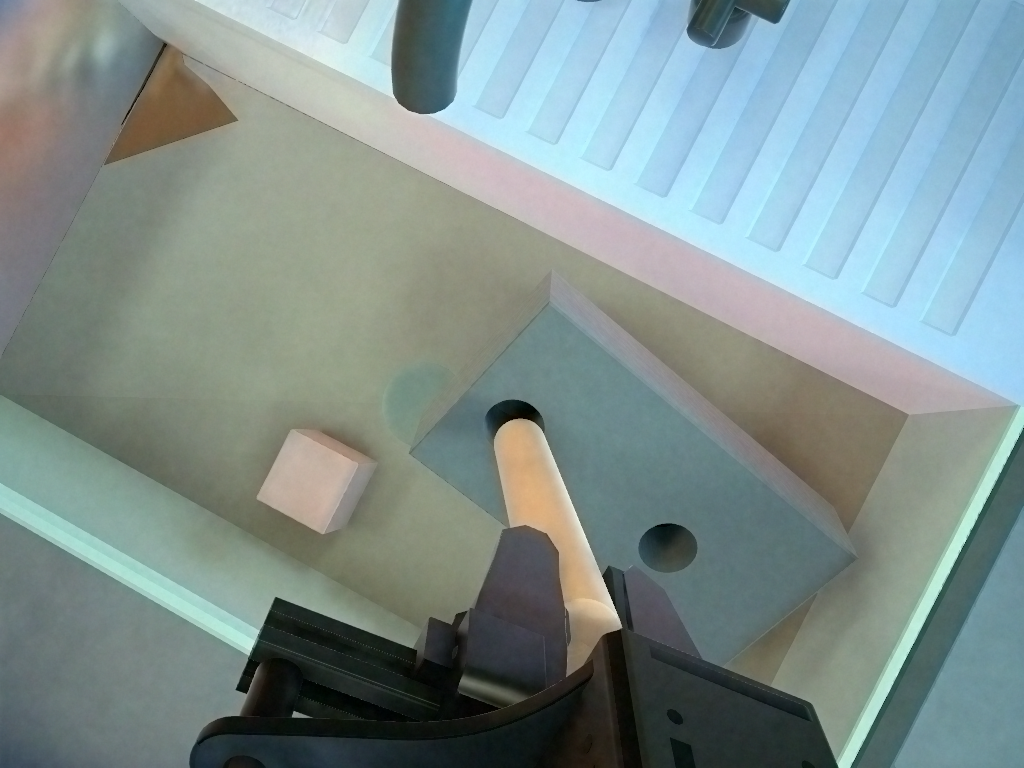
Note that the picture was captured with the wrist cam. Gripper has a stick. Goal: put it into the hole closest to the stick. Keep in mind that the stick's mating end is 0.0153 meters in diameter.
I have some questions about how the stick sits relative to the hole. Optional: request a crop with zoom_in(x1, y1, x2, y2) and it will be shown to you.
zoom_in(380, 310, 640, 570)
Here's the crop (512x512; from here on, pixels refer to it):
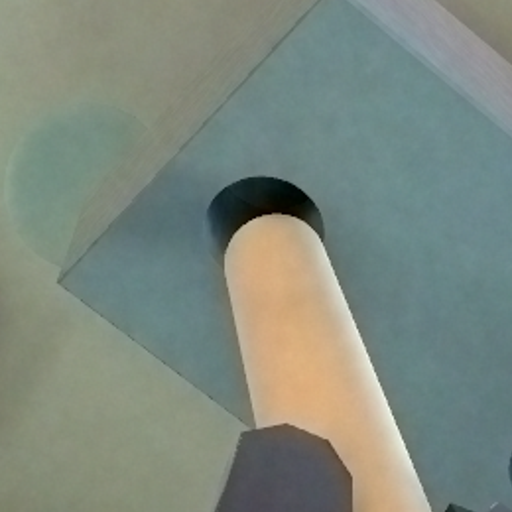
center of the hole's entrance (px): (263, 231)
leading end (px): (274, 262)
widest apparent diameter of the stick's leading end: 102 px
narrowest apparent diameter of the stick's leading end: 97 px
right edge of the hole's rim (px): (324, 238)
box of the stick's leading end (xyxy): [223, 213, 325, 310]
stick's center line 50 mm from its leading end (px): (313, 381)
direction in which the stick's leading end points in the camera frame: [-0.09, -0.22, 0.97]
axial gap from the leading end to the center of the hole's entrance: 7.4 mm
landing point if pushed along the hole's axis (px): (277, 239)
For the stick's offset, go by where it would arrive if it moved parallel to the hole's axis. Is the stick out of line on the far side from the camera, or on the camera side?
On the far side from the camera, 1.1 mm.
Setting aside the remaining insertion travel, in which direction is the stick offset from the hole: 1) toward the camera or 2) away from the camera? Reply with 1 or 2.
2
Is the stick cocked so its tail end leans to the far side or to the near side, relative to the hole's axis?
near side
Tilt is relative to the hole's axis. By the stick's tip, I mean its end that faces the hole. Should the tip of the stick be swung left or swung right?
It should be swung right.
